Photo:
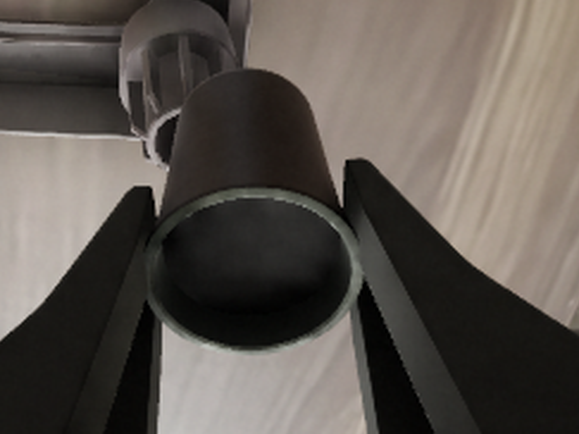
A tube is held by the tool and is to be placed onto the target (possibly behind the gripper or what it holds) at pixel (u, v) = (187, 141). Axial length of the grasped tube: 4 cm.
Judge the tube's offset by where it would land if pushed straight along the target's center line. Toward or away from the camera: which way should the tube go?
Away from the camera
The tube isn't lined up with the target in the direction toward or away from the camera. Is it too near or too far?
Too near
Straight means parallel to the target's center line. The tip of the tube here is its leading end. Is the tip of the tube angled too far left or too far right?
Too far right
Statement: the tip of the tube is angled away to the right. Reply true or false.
true
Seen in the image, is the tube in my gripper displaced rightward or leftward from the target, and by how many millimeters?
Rightward, 10.2 mm
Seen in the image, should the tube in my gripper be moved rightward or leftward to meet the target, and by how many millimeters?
Leftward, 10.2 mm
